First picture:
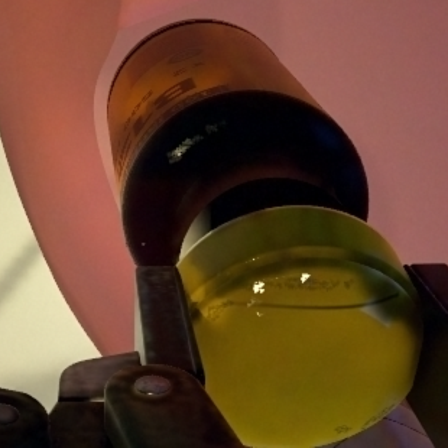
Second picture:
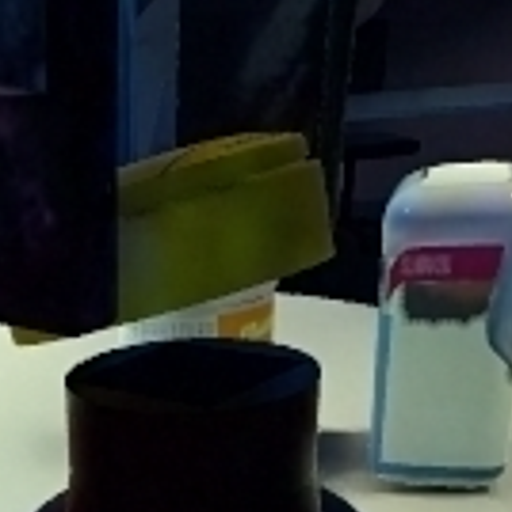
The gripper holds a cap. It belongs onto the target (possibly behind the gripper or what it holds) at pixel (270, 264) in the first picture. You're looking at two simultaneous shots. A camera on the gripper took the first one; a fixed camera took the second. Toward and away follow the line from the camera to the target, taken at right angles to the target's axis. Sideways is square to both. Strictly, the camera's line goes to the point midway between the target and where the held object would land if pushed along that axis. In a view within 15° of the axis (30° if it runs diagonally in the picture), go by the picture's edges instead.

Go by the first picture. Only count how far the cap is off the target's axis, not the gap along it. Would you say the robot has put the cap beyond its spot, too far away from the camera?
Yes
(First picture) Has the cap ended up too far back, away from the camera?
Yes
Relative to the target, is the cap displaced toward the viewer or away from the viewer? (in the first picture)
Away from the viewer
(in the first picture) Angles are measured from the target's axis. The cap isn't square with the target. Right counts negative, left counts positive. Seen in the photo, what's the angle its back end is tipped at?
6°
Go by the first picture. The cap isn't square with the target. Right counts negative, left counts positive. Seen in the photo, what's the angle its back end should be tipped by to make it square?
-6°
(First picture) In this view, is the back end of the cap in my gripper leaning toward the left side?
Yes
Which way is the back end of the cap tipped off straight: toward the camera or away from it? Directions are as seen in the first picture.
The back end is tipped away from the camera.
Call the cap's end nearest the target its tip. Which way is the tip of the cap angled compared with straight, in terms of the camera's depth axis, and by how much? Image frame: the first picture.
Toward the camera, 14°
